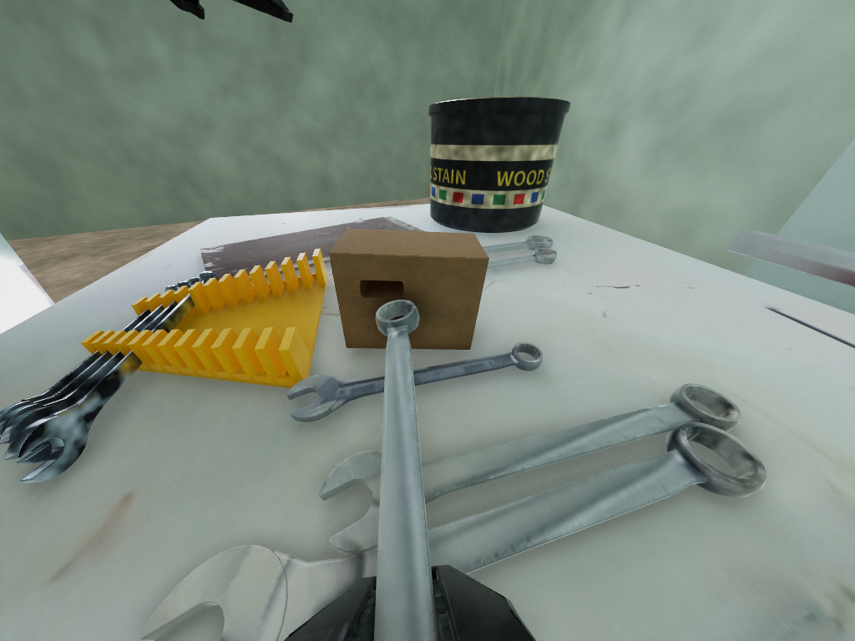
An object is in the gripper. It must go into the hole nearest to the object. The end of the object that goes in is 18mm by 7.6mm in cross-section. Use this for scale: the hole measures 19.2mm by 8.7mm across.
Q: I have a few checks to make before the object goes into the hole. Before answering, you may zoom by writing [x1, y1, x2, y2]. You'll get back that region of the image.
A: [300, 240, 480, 420]
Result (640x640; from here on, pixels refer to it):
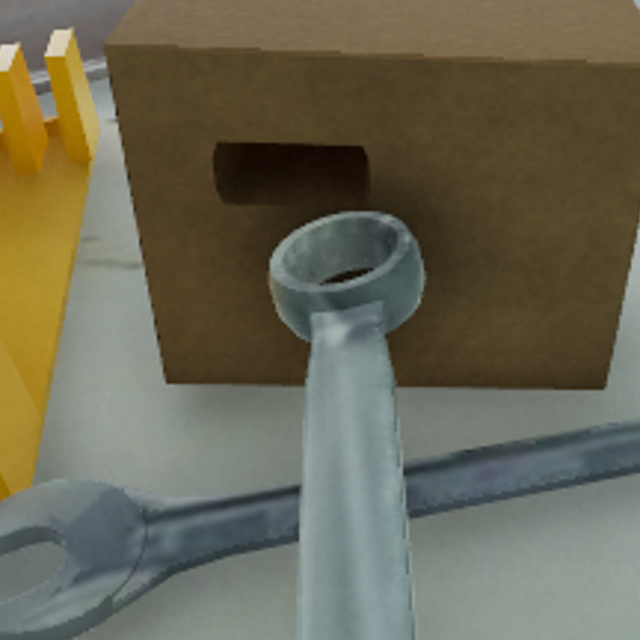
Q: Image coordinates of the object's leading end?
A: (346, 236)
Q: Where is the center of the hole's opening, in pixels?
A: (292, 175)
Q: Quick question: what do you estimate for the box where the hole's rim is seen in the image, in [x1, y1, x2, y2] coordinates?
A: [210, 141, 369, 207]
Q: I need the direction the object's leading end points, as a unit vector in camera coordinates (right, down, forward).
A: [-0.11, -0.57, 0.82]
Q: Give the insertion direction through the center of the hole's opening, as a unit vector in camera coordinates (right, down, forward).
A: [-0.04, -0.59, 0.81]
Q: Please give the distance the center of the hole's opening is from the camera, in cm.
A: 11.3 cm
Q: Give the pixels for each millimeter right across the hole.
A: 8.2
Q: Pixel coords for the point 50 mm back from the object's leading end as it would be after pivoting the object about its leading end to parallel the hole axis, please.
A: (309, 571)
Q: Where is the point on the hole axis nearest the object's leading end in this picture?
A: (289, 187)
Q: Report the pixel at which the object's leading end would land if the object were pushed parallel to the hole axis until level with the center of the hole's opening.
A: (348, 223)
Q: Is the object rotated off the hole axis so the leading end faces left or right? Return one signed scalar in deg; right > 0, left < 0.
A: -4
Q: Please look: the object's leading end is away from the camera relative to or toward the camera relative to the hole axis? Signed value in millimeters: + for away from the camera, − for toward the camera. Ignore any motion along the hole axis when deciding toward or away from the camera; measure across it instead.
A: 6
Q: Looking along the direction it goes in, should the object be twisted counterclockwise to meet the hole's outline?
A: No.
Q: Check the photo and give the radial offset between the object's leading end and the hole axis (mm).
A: 10 mm
